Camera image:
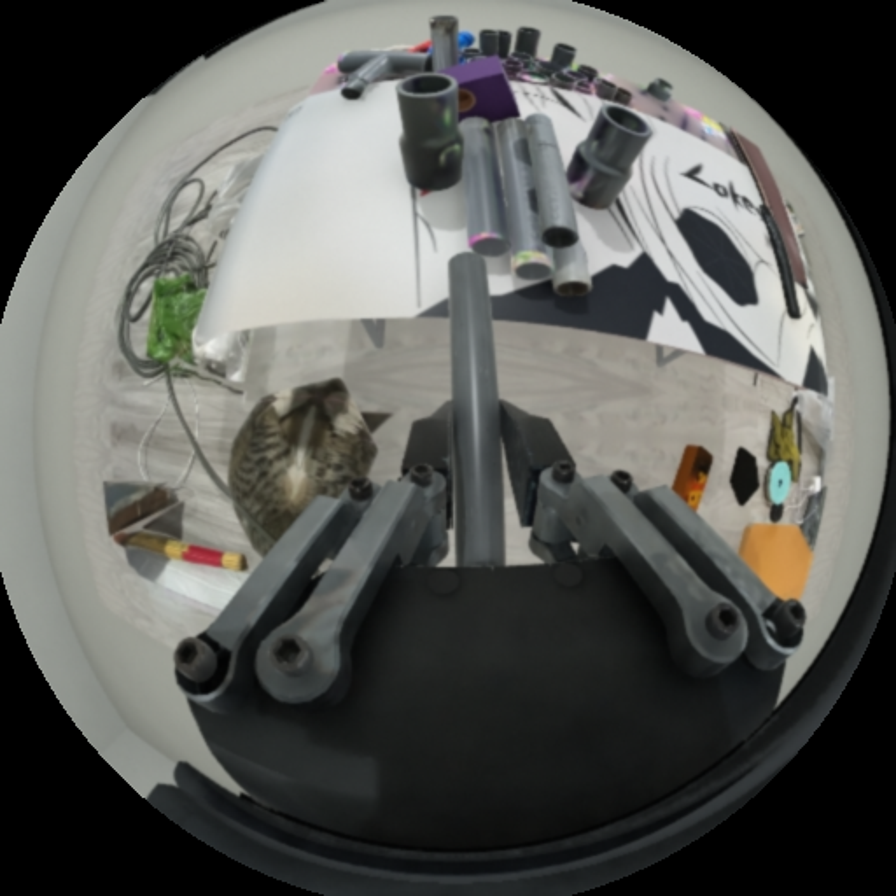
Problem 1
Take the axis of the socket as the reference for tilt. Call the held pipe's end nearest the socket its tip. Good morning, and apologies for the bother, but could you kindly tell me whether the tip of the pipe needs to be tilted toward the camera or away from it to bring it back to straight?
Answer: Toward
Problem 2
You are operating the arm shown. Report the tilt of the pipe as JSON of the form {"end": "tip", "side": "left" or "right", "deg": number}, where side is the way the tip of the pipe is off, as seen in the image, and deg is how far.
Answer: {"end": "tip", "side": "left", "deg": 2}
